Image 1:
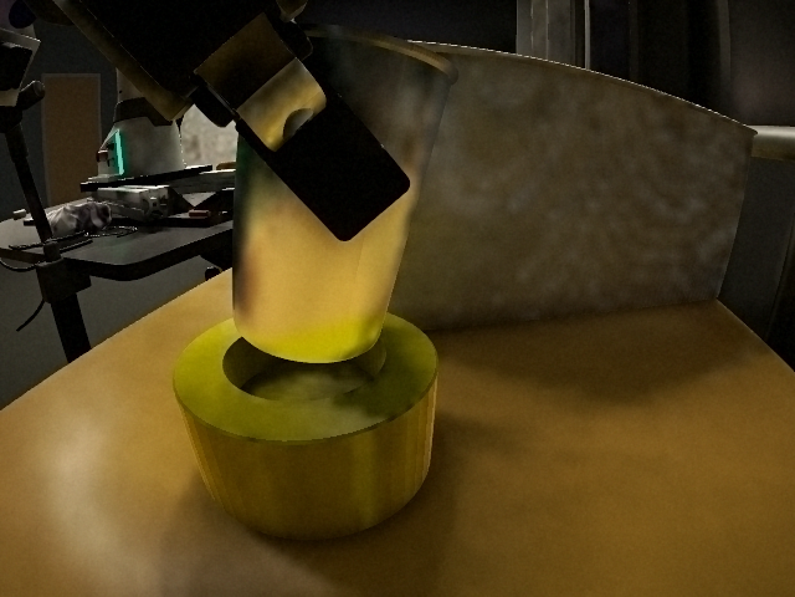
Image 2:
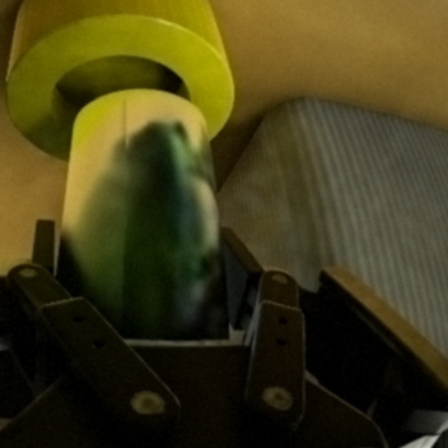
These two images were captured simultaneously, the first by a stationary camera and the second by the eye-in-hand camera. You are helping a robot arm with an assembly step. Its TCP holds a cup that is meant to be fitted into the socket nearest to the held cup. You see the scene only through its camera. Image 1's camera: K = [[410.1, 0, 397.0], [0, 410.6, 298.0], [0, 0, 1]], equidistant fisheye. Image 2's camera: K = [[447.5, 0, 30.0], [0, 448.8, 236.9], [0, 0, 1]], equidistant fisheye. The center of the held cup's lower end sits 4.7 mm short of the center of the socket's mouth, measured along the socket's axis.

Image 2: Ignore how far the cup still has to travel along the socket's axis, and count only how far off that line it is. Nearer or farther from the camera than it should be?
farther

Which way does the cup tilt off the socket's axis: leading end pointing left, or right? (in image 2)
Right

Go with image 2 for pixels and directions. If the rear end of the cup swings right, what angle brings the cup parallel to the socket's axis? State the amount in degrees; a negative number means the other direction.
2

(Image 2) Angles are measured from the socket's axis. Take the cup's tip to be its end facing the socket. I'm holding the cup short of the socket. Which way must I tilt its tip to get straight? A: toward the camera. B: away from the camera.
B

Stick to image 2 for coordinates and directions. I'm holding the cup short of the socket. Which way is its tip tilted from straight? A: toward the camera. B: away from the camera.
A
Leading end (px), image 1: (305, 330)
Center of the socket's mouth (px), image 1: (303, 352)
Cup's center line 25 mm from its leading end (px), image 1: (314, 261)
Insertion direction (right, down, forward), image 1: [-0.02, 0.93, 0.38]
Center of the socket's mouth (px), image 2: (120, 107)
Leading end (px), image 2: (139, 120)
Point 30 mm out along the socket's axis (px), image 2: (123, 171)
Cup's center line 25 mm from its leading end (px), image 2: (141, 179)
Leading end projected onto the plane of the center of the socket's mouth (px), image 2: (139, 111)
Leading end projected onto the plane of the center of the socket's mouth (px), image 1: (306, 341)

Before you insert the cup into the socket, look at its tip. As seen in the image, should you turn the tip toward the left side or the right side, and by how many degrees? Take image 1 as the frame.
The right side, 10 degrees

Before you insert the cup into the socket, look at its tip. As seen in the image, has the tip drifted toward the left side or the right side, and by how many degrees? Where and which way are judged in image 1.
The left side, 10 degrees
